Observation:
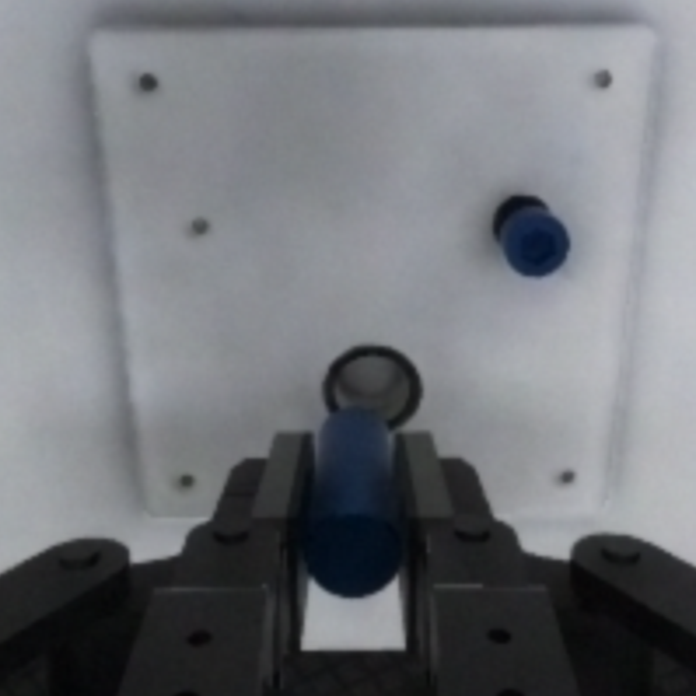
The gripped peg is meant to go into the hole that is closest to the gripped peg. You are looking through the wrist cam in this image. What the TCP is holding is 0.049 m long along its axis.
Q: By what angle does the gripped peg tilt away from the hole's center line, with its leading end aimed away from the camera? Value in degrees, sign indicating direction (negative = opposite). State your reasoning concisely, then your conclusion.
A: Leading end at [354, 440]
30 mm back along its center line: [353, 502]
If it were straight, that would be at [352, 518]
The difference has a component of 15.4 px towards the camera
At about 4.79 px/mm, that's 15.4 / 4.79 = 3.2 mm
Its back end leans asin(3.2 / 30) = 6° that way, so its leading end points away from the camera
Answer: 6

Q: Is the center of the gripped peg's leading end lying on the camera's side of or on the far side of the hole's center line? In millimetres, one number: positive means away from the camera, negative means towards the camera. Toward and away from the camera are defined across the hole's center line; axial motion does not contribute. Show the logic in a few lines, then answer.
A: Leading end at [354, 440], hole at [372, 390]
Gap along the axis ≈ 13.8 mm
Pushed straight in, it lands at [354, 412]
Its miss has a component of 21.4 px away from the camera
Scale that way ≈ 3.99 px/mm
Offset = 21.4 / 3.99 = 5.4 mm
Answer: 5.4

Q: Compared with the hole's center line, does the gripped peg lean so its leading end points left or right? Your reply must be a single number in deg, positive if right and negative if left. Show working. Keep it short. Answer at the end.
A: Leading end at [354, 440]
30 mm back along its center line: [353, 502]
If it were straight, that would be at [352, 518]
The difference has a component of 1.2 px right
At about 5.57 px/mm, that's 1.2 / 5.57 = 0.2 mm
Its back end leans asin(0.2 / 30) = 0° that way
Answer: 0

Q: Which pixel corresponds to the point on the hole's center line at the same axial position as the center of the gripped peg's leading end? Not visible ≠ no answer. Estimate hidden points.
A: [372, 418]

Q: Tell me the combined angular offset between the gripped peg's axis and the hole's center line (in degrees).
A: 6
